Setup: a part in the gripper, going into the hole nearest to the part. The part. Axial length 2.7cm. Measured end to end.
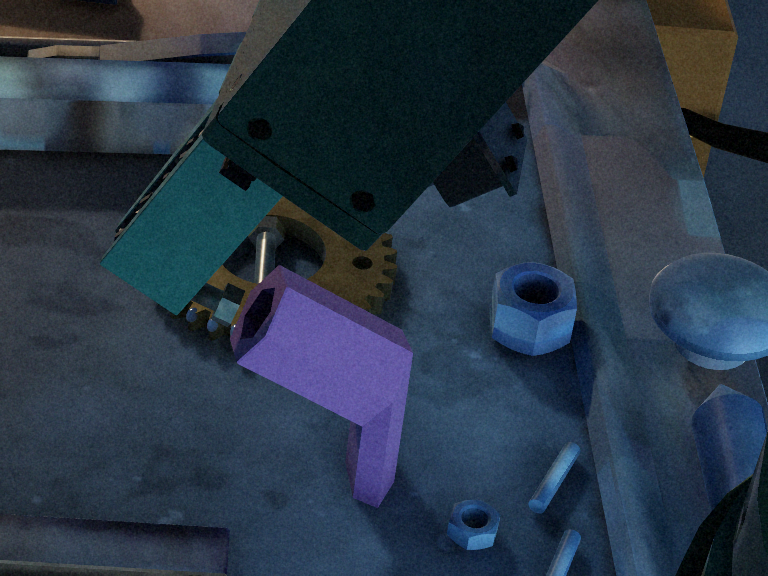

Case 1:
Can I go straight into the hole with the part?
Not yet. Swing the part's rear end 3° up in the image and 15° towards the camera, pivoting on its leading end. Shift the part 2.3 mm towards the camera. Then guide it straight in.
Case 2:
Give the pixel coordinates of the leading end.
[236, 308]
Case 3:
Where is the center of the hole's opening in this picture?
[257, 313]
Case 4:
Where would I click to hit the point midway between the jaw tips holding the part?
[149, 266]
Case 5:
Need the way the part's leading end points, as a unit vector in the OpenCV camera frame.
[0.90, 0.42, 0.13]
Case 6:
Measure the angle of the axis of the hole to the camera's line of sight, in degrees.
71
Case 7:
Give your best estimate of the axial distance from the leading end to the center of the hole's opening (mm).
5.0
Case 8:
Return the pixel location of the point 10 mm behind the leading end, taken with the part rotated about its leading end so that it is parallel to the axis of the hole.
[204, 292]
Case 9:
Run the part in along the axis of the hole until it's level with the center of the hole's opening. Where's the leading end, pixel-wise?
[252, 317]
